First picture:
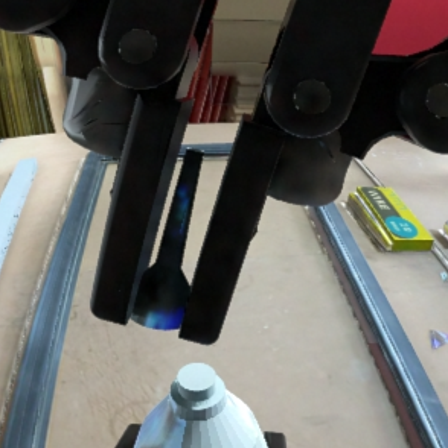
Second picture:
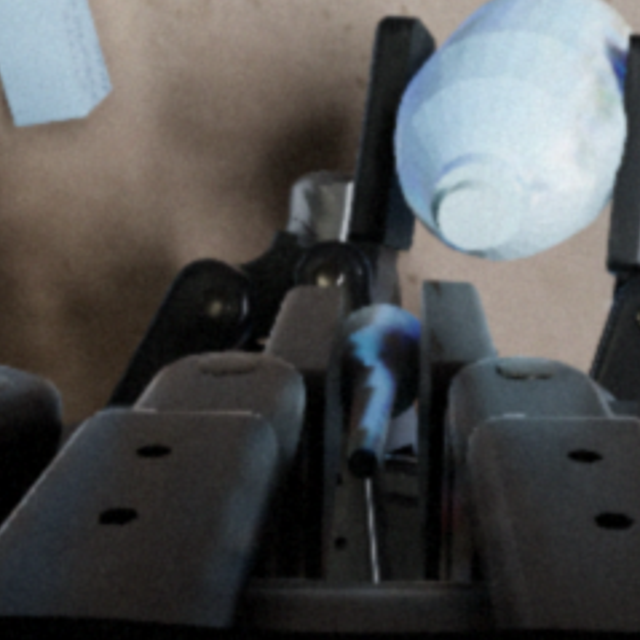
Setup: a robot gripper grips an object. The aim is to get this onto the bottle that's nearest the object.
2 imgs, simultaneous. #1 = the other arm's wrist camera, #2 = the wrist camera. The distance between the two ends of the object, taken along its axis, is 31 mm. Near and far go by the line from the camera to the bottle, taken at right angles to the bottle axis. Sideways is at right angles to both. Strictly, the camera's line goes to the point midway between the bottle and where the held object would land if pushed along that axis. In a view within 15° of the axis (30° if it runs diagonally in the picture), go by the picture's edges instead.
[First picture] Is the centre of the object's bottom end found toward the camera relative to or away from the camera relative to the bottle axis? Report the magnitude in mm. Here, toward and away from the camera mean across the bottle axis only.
Toward, 6.9 mm

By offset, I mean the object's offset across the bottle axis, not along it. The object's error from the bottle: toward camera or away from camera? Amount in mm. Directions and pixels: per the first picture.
Toward camera, 6.9 mm.

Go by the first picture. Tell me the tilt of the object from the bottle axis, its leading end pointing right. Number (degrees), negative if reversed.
-14

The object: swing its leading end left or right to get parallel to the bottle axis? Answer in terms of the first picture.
Right

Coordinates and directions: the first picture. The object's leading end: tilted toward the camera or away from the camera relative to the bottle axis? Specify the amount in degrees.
Toward, 11°

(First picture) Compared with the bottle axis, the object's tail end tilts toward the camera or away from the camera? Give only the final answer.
Away
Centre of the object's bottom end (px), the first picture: [158, 312]
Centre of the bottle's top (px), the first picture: [196, 376]
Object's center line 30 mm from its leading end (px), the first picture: [192, 156]
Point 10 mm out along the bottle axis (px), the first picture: [195, 344]
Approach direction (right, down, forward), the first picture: [-0.06, 0.75, 0.65]
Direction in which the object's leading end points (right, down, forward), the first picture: [-0.27, 0.85, 0.45]
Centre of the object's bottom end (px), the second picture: [380, 358]
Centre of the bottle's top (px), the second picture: [469, 219]
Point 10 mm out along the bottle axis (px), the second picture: [454, 250]
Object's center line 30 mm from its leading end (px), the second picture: [362, 451]
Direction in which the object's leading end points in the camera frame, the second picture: [-0.01, -0.05, 1.00]
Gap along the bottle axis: 24.9 mm
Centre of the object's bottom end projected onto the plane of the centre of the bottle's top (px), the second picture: [428, 269]
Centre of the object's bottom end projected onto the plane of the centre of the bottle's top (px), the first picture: [166, 400]

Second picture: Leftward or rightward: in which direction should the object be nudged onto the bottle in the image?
Rightward

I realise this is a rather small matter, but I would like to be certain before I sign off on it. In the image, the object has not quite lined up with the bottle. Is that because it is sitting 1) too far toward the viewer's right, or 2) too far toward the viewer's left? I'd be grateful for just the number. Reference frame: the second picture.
2
